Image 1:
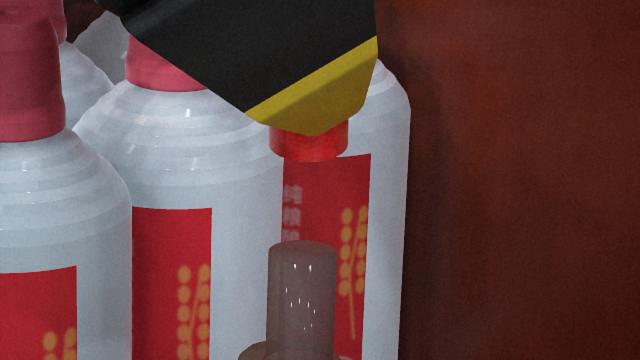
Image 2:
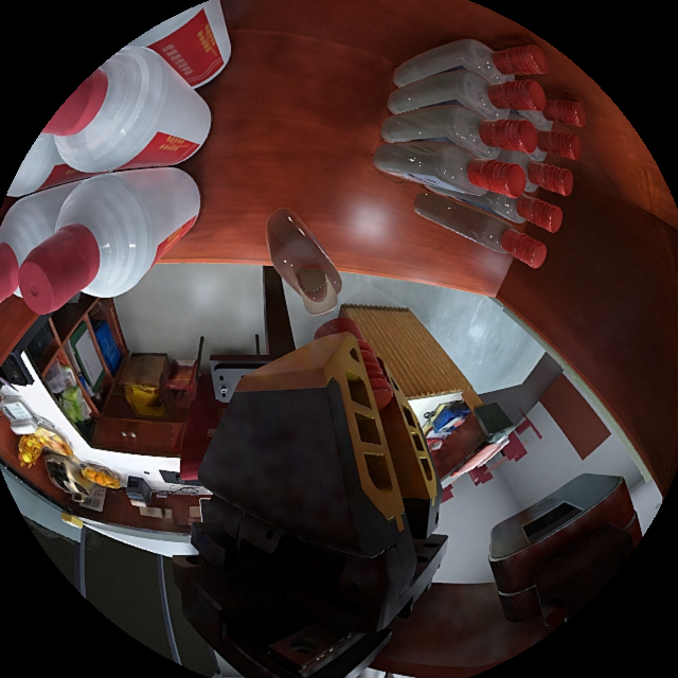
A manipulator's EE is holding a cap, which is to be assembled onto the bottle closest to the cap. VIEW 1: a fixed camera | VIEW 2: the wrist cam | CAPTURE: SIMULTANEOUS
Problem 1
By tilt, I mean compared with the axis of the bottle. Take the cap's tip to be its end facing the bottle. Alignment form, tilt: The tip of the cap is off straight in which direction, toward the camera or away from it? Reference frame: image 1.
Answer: The tip is off straight by 8.1° away from the camera.
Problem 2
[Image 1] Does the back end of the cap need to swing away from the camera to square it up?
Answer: Yes
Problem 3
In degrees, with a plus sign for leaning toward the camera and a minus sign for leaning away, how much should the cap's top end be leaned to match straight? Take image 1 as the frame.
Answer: -8.1°
